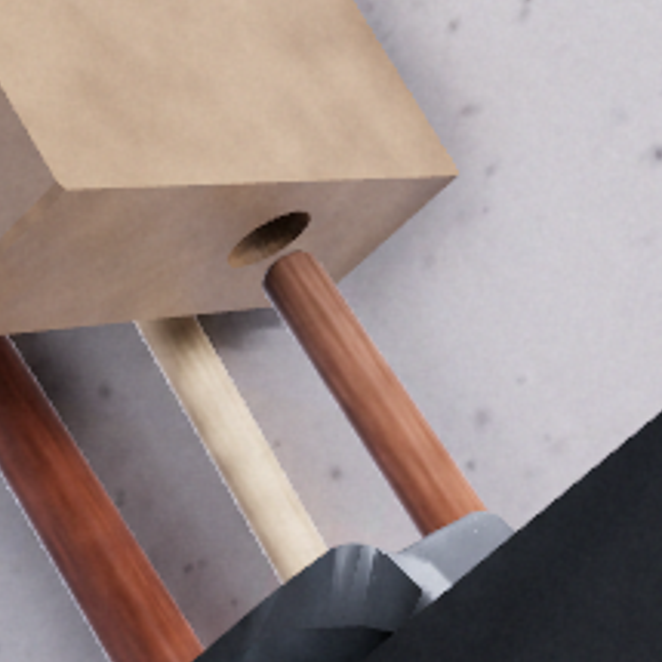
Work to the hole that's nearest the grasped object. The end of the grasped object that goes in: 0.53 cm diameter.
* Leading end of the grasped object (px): (284, 265)
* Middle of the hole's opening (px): (268, 239)
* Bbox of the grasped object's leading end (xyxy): [256, 244, 311, 285]
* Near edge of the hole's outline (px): (260, 225)
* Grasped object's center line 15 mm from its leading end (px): (386, 420)
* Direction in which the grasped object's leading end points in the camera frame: [-0.52, -0.81, 0.26]
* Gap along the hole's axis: 2.5 mm
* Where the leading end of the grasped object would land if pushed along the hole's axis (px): (268, 238)
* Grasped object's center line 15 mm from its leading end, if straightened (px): (382, 428)
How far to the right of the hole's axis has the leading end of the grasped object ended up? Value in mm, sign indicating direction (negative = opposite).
0.0
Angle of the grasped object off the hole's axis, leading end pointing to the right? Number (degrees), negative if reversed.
-2
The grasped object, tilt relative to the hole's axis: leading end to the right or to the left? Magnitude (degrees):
2° left
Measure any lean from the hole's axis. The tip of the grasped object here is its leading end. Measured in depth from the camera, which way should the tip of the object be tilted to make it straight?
Toward the camera
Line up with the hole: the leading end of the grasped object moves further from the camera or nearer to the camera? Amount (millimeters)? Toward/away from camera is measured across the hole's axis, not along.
0.2 mm further
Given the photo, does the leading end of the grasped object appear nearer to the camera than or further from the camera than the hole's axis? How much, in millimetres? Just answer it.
0.2 mm nearer
